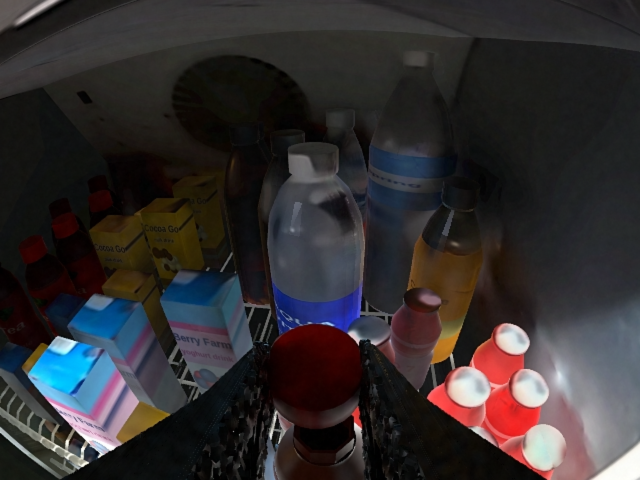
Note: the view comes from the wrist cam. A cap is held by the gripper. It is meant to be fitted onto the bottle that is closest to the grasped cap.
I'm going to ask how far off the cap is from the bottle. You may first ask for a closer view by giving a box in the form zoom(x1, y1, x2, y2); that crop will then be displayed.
zoom(200, 300, 380, 480)
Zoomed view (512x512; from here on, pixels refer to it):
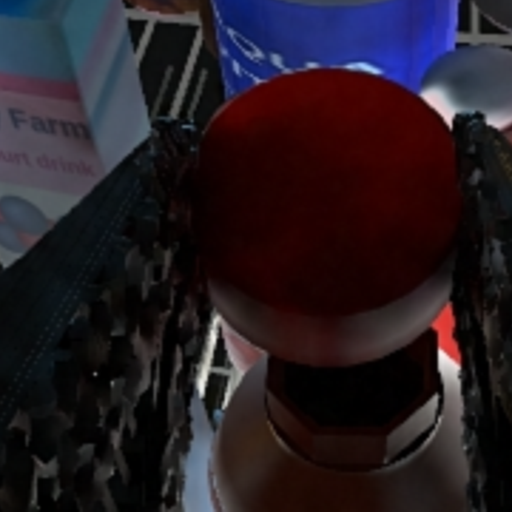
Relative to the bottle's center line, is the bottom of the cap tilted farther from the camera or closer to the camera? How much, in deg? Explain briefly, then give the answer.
If it were straight, the cap would be seen about 34° from end-on
It's seen about 22° from end-on
Its tail end leans 34 - 22 = 12° closer to the camera, so its bottom points farther from the camera
Final answer: Farther, 12 degrees
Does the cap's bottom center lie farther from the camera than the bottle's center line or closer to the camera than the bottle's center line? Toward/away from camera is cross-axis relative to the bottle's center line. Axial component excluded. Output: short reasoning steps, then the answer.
Bottom at (329, 239), bottle at (352, 359)
Gap along the axis ≈ 27.8 mm
Pushed straight on, it lands at (335, 348)
Its miss has a component of 11.2 px farther from the camera
Scale that way ≈ 6.22 px/mm
Offset = 11.2 / 6.22 = 1.8 mm
Final answer: Farther
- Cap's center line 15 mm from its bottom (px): (327, 184)
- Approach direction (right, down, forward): [0.02, 0.86, 0.51]
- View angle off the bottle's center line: 27 degrees
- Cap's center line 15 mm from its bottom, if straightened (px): (326, 159)
